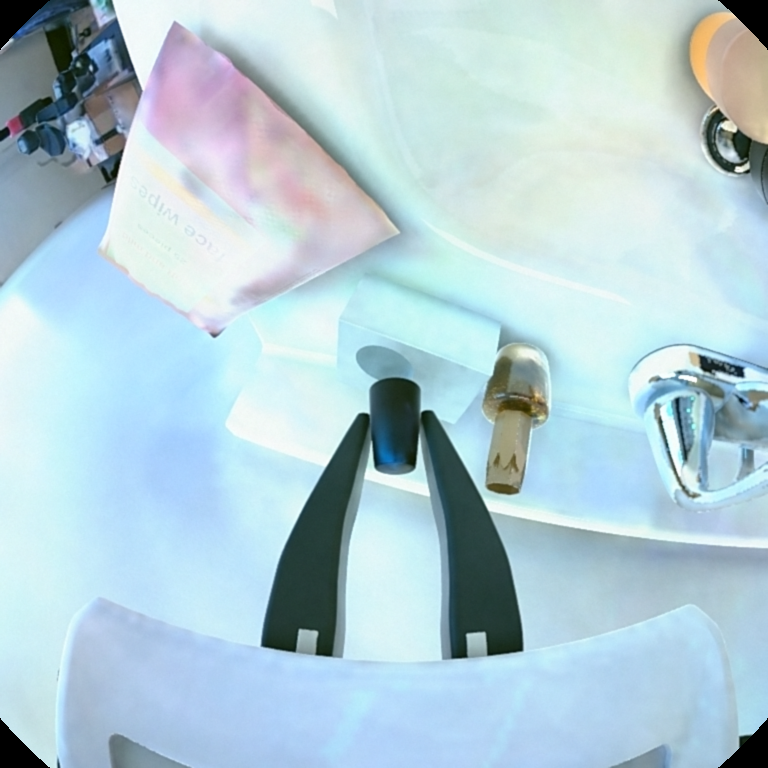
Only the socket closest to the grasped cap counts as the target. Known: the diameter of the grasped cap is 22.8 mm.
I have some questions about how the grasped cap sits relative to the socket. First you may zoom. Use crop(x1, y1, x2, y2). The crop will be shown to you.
crop(280, 330, 480, 530)
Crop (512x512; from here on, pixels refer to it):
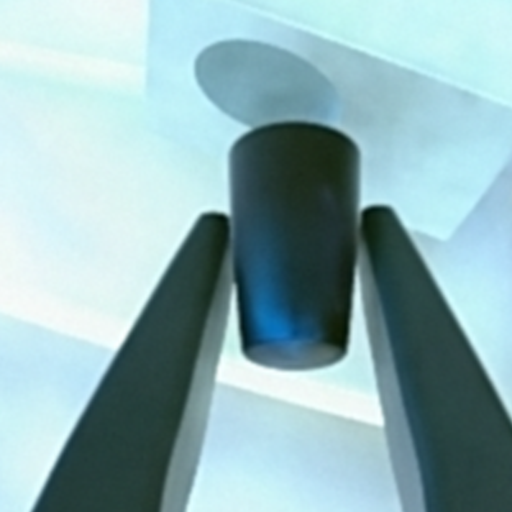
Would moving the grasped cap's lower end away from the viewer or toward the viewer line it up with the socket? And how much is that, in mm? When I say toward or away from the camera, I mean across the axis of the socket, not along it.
0.6 mm toward
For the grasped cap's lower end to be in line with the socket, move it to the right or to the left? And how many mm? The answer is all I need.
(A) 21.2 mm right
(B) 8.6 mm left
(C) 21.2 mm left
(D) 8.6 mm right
B
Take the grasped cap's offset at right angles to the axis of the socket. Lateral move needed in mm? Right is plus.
-8.6 mm
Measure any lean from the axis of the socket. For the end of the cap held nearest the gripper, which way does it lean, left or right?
right
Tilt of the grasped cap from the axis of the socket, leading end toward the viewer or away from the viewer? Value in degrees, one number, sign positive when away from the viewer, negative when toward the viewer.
4
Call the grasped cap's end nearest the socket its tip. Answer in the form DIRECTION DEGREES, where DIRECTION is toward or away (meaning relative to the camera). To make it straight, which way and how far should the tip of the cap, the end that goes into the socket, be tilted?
toward 4
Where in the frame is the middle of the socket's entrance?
[266, 91]
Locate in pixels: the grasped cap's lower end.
[294, 156]
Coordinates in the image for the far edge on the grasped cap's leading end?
[281, 189]
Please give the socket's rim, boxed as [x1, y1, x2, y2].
[194, 39, 341, 137]
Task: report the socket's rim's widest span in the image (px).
156
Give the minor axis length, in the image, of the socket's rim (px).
85
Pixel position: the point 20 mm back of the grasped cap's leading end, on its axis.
[294, 263]
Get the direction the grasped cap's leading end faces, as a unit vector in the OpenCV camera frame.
[0.01, -0.84, 0.55]
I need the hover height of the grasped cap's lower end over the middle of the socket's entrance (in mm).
9.9
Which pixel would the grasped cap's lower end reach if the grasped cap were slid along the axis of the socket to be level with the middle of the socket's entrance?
[311, 111]
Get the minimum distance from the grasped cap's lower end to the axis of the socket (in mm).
8.6
